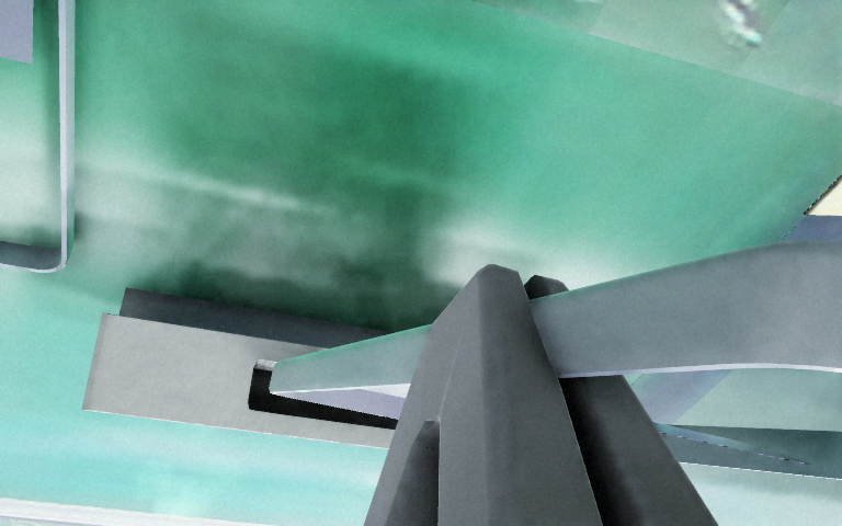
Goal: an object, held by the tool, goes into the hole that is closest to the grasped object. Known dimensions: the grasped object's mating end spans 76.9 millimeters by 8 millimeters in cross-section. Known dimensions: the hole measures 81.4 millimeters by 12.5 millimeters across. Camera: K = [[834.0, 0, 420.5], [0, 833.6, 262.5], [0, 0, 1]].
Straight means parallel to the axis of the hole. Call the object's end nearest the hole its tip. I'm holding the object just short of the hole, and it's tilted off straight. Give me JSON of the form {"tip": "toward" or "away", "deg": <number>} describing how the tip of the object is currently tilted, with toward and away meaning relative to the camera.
{"tip": "toward", "deg": 4}
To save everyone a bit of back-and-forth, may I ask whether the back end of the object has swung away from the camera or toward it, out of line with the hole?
Away
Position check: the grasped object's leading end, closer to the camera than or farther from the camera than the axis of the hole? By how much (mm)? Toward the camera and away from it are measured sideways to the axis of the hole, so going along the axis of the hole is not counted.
0.1 mm closer
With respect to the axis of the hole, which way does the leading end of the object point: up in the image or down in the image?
Up
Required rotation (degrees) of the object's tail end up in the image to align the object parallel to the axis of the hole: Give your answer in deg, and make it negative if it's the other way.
+2
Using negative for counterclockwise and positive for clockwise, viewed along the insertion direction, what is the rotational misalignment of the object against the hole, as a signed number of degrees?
+3°
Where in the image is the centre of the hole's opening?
(410, 406)
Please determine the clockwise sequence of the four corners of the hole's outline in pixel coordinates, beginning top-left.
(255, 358), (557, 404), (553, 451), (246, 409)
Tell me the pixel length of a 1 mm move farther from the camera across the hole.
3.8
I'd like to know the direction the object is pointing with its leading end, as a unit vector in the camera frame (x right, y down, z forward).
[-0.35, 0.14, 0.93]
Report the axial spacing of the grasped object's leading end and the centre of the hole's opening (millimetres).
4.0
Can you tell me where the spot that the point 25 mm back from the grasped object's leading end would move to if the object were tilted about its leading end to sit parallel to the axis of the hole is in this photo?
(445, 406)
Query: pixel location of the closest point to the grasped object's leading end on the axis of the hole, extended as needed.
(414, 406)
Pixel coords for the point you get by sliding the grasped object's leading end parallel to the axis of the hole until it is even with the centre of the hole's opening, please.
(410, 407)
